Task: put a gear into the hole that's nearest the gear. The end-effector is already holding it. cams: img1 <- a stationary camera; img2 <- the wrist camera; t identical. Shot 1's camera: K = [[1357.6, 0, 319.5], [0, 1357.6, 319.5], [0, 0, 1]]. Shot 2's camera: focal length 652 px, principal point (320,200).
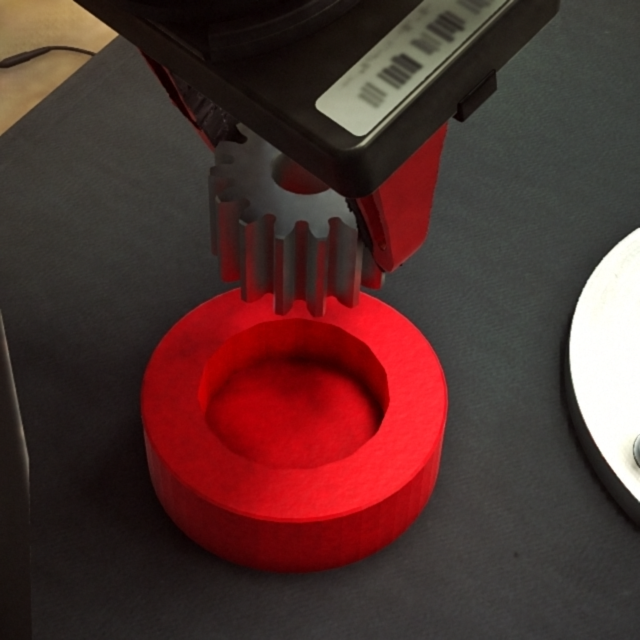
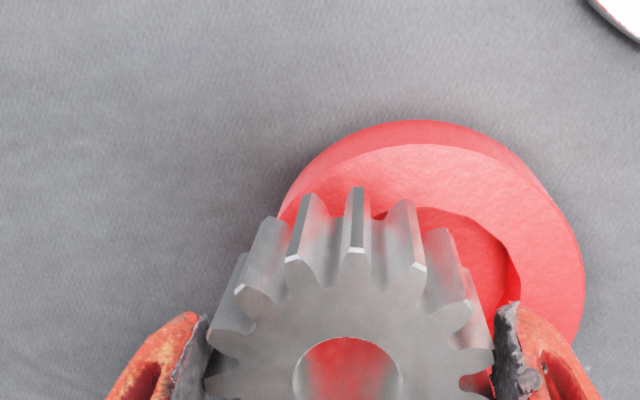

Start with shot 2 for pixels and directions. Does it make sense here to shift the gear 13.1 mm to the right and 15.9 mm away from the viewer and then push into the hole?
Yes. It's already straight, so go ahead.
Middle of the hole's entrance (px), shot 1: (294,390)
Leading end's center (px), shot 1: (303,249)
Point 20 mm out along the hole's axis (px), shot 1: (294,336)
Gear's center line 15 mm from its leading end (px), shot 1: (304,203)
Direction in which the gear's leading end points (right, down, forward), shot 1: [-0.03, 0.65, 0.76]
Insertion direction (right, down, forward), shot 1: [-0.02, 0.66, 0.75]
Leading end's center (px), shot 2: (351,297)
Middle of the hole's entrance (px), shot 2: (417,301)
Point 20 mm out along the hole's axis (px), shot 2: (423,351)
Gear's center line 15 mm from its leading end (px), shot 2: (349,344)
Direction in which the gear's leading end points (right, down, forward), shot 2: [0.07, -0.35, 0.94]
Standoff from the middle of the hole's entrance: 27.0 mm
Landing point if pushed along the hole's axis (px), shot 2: (356,237)
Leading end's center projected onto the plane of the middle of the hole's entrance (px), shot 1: (302,325)
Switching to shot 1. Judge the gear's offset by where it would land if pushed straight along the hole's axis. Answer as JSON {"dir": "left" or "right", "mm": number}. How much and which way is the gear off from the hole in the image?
{"dir": "right", "mm": 1.9}
